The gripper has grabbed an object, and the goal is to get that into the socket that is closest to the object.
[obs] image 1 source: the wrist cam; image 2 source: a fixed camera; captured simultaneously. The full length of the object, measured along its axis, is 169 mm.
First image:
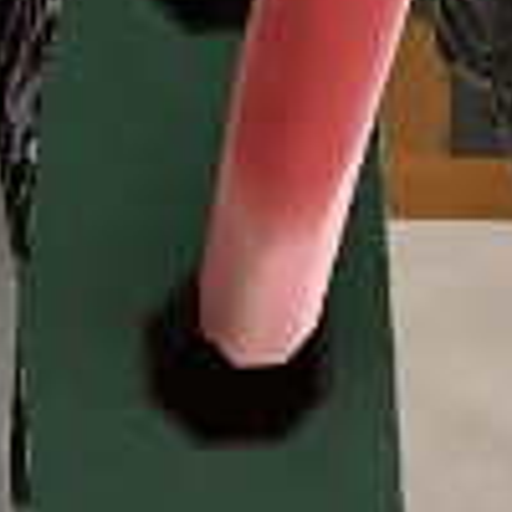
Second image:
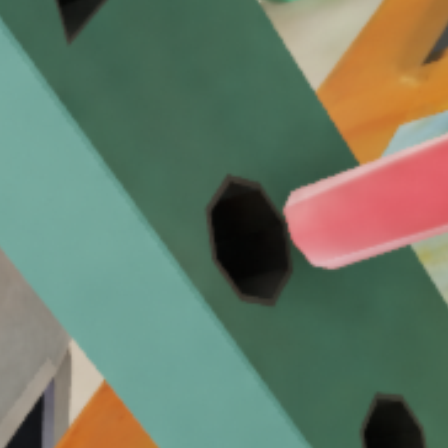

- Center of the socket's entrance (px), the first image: (236, 355)
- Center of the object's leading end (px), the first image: (257, 306)
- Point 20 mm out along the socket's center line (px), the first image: (238, 240)
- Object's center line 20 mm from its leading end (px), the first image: (261, 212)
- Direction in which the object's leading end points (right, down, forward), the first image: [-0.05, 0.51, 0.86]
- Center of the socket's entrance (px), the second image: (250, 240)
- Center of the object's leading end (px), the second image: (309, 231)
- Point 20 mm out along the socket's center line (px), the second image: (397, 200)
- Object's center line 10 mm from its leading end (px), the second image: (379, 203)
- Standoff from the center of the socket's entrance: 8.9 mm
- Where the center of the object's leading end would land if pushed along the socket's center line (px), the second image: (245, 248)
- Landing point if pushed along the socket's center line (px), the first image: (256, 355)

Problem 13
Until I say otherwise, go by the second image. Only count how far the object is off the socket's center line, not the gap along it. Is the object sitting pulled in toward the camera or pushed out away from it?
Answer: Pulled in toward the camera, 1.4 mm.

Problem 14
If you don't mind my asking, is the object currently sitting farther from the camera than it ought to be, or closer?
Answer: closer

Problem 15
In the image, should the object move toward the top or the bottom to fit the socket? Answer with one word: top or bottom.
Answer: top

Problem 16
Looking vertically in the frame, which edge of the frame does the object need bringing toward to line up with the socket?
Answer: The top edge

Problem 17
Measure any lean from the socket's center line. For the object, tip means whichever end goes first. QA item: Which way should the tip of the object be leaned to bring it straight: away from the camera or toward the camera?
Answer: The tip should be leaned 3° toward the camera.

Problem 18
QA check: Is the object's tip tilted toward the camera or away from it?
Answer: The tip is tilted 3° away from the camera.

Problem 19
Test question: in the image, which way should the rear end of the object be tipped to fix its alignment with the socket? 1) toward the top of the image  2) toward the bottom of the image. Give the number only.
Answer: 2

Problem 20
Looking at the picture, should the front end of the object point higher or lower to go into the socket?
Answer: higher
